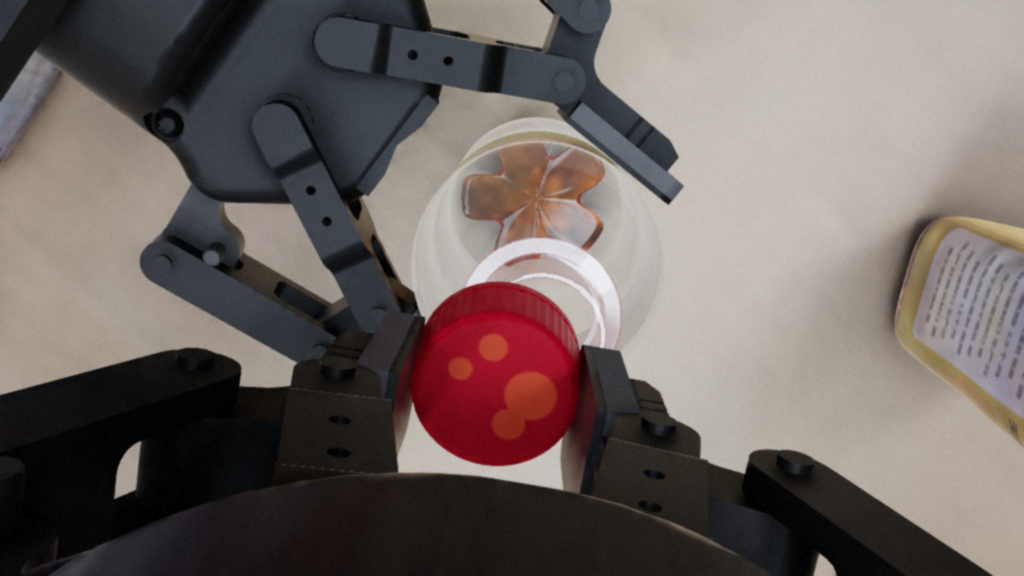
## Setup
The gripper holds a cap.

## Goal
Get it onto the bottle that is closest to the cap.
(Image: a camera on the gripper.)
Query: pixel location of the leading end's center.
(499, 357)

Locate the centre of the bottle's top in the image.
(540, 336)

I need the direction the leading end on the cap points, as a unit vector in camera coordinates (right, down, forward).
[0.05, -0.32, 0.95]

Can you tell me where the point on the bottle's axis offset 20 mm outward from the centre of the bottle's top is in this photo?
(539, 366)

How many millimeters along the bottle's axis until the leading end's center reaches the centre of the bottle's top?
Can't tell exactly from nearly end-on: roughly 0 to 15 mm. A side view would help.

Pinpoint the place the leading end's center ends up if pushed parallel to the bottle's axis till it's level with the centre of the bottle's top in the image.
(500, 349)

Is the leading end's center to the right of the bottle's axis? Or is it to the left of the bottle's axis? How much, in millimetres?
7.4 mm left

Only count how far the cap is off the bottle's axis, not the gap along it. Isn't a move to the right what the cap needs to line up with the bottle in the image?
Yes

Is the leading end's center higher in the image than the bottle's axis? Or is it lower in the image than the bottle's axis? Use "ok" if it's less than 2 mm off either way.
Lower

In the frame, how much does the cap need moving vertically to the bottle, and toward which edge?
2.6 mm, toward the top edge

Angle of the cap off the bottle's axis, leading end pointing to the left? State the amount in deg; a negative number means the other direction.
-1

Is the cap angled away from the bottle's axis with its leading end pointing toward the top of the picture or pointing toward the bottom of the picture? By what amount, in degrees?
7° up

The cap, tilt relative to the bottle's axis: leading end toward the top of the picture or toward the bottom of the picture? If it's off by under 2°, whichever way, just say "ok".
Up
